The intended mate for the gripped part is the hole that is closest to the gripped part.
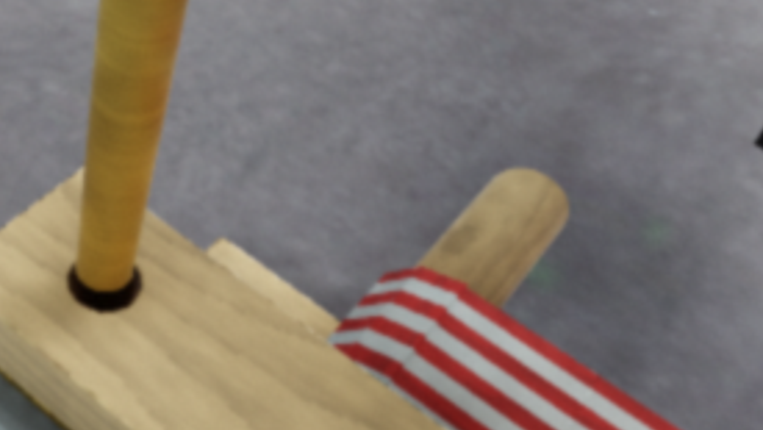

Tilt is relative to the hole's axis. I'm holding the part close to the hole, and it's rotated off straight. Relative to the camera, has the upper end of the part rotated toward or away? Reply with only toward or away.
toward
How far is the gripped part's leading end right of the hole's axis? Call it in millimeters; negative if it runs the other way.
0
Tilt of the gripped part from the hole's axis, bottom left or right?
left
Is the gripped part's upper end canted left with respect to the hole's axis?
no
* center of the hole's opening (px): [105, 281]
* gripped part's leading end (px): [103, 274]
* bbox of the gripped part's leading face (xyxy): [74, 250, 131, 298]
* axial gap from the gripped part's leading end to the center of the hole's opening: 1 mm
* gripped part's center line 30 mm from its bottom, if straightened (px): [122, 32]
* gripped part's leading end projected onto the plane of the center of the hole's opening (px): [102, 280]
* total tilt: 3.2 degrees
